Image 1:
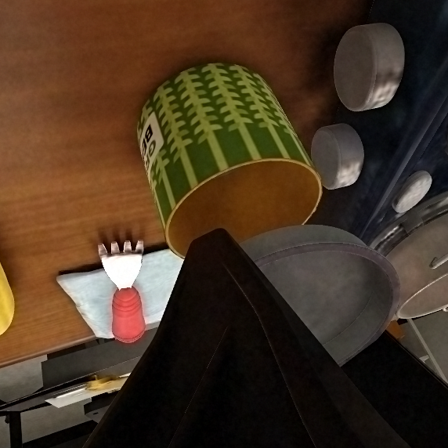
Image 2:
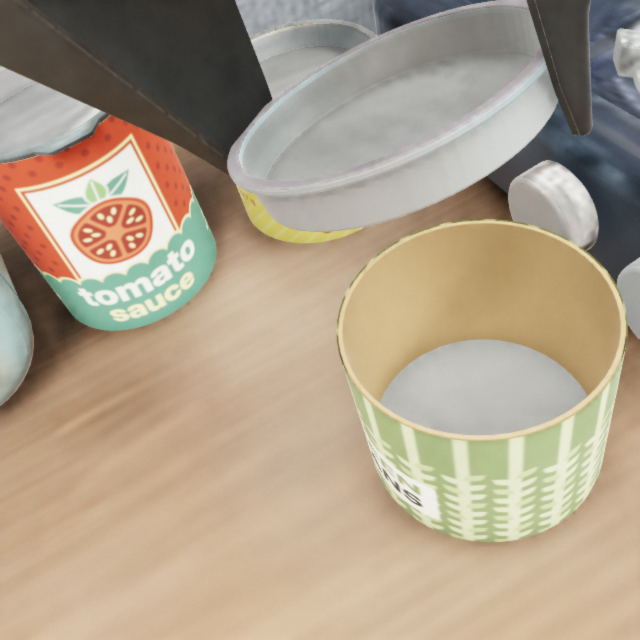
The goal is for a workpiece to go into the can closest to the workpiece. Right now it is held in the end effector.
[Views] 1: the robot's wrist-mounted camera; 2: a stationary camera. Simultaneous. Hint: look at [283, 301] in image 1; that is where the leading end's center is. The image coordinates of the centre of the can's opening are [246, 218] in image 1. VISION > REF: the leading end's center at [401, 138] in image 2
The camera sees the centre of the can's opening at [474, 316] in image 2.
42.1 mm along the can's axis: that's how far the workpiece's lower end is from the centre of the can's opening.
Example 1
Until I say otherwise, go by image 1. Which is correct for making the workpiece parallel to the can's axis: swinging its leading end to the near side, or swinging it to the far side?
Near side

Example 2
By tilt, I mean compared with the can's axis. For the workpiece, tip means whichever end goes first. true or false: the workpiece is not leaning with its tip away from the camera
false

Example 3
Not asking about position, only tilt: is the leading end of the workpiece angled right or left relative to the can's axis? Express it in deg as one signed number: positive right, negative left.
1

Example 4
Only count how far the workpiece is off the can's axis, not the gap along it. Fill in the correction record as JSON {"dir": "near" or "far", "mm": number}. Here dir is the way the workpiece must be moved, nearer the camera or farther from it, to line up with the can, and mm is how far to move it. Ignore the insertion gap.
{"dir": "far", "mm": 15.8}

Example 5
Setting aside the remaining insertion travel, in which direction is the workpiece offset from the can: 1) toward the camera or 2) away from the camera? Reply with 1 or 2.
1
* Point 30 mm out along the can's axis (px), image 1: [275, 285]
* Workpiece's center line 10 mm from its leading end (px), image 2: [382, 91]
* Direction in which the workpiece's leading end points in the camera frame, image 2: [0.42, 0.73, 0.54]
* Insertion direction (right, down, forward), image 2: [0.20, 0.63, 0.75]
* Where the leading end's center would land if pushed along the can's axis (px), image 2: [421, 285]
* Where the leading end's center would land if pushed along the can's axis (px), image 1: [238, 195]
